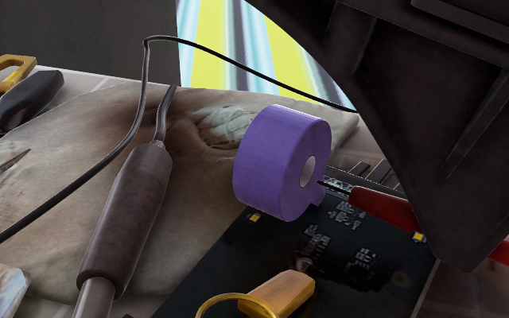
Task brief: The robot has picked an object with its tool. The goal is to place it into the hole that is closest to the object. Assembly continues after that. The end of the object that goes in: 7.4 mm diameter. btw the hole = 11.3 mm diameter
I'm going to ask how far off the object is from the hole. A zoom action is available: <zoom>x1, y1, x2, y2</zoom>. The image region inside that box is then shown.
<zoom>270, 110, 400, 240</zoom>
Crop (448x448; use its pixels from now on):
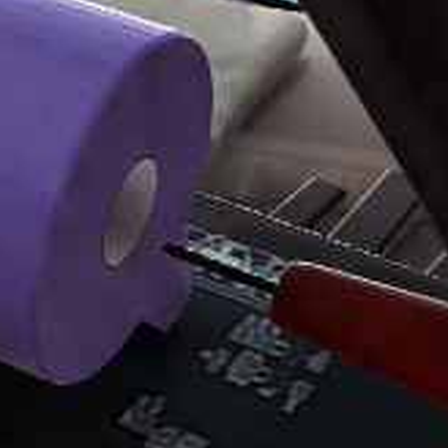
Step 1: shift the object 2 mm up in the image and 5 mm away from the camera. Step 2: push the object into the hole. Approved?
No. That move goes the wrong way. Swing the object's tail end 9° toward the camera, pivoting on its leading end. Shift the object 2 mm up in the image and 5 mm toward the camera. Then push it straight in.
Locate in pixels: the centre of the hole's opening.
(130, 212)
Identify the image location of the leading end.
(156, 244)
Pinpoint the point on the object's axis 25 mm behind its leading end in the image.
(392, 334)
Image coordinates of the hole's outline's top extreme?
(150, 159)
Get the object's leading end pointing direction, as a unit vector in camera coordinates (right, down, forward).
[-0.89, -0.34, 0.29]
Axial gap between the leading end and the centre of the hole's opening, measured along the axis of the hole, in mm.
2 mm
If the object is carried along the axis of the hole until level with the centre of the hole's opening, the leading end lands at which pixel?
(139, 237)
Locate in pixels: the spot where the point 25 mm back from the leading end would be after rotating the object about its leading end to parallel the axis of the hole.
(388, 332)
